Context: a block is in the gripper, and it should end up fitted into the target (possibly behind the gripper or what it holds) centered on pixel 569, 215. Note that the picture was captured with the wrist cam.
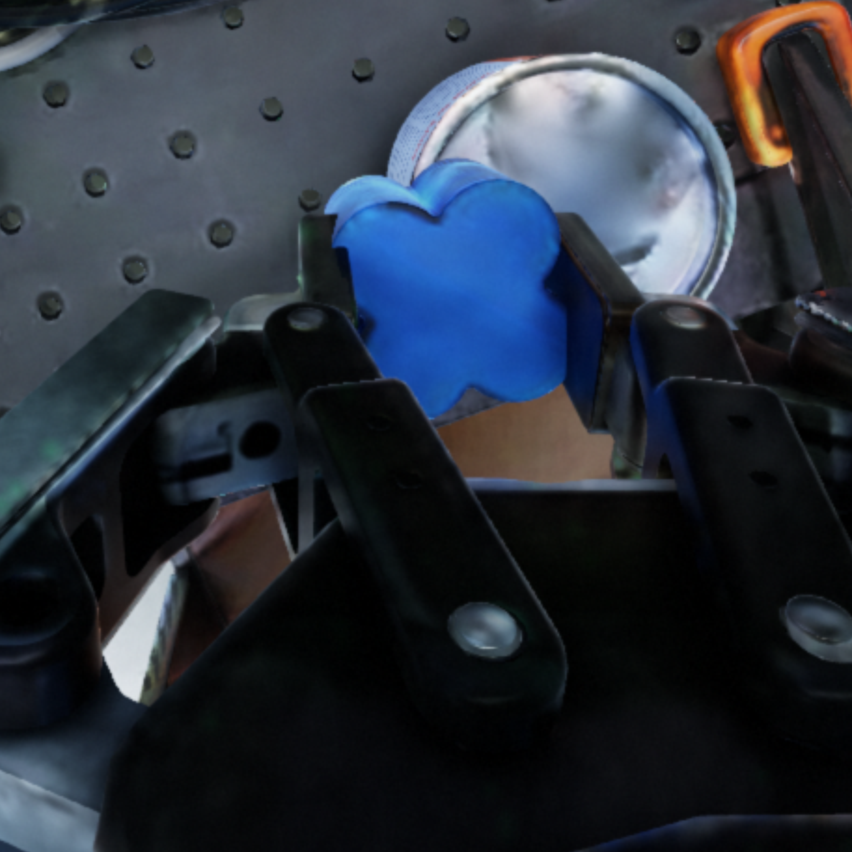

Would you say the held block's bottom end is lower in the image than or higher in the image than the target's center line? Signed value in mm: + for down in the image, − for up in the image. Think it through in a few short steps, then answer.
Leading end at (421, 256), target at (569, 215)
Gap along the axis ≈ 1.8 mm
Pushed straight in, it lands at (420, 254)
Its miss has a component of 40.6 px down in the image
Scale that way ≈ 4.89 px/mm
Offset = 40.6 / 4.89 = 8.3 mm
Final answer: 8.3
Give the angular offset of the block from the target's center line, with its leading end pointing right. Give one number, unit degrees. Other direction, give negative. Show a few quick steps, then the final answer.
Leading end at (421, 256)
30 mm back along its center line: (444, 290)
If it were straight, that would be at (444, 290)
The difference has a component of 0.6 px right
At about 5.94 px/mm, that's 0.6 / 5.94 = 0.1 mm
Its tail end leans asin(0.1 / 30) = 0° that way
Final answer: 0
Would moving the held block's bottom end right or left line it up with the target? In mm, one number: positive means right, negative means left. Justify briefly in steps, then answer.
Leading end at (421, 256), target at (569, 215)
Gap along the axis ≈ 1.8 mm
Pushed straight in, it lands at (420, 254)
Its miss has a component of 147.1 px left
Scale that way ≈ 5.03 px/mm
Offset = 147.1 / 5.03 = 29.2 mm
Final answer: 29.2
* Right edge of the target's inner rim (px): (717, 216)
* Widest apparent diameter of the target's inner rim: 295 px
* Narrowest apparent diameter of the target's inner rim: 279 px
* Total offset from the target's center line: 30.4 mm
